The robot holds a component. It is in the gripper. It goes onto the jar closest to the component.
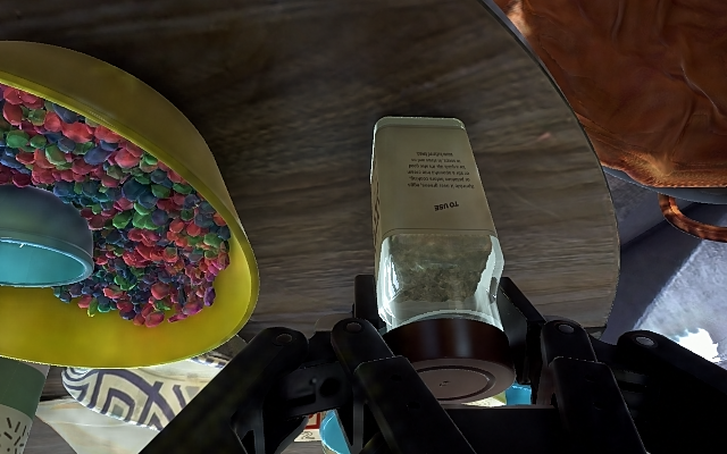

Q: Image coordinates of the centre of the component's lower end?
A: (440, 347)

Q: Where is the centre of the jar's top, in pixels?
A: (445, 340)

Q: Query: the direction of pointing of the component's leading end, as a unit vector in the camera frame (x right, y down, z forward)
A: [0.00, -0.78, 0.62]

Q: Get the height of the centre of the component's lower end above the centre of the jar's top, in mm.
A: 2 mm

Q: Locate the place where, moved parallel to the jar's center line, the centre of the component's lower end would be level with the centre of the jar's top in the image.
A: (439, 342)

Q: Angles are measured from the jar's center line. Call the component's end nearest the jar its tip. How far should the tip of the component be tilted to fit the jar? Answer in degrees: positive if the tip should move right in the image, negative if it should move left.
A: -2°

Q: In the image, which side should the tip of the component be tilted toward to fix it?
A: Left

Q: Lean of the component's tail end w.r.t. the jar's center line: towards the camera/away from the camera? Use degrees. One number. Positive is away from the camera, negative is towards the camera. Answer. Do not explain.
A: 4

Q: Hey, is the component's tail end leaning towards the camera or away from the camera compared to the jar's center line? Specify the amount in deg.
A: Away, 4 degrees
